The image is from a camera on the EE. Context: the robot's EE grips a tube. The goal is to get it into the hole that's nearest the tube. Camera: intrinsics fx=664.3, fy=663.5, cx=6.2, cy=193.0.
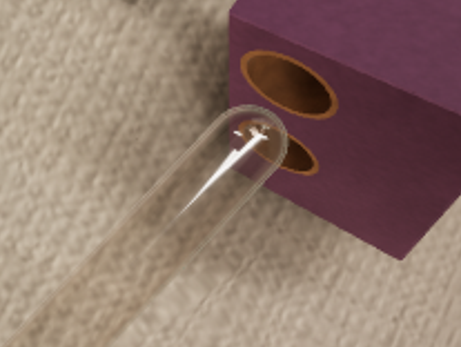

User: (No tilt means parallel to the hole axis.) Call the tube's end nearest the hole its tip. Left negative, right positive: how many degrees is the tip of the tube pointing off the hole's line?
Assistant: 7°
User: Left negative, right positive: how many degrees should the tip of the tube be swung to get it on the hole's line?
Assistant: -7°
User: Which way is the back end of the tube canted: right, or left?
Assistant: It's canted left.
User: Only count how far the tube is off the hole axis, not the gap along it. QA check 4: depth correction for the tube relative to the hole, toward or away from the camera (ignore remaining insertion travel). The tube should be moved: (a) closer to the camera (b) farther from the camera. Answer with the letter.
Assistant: b
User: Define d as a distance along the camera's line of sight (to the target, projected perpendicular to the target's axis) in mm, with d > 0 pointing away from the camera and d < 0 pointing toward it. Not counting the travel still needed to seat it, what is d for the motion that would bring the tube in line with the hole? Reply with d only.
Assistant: 6.2
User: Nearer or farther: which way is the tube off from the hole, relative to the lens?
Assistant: Nearer
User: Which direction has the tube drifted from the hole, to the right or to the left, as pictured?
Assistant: It has drifted to the right.
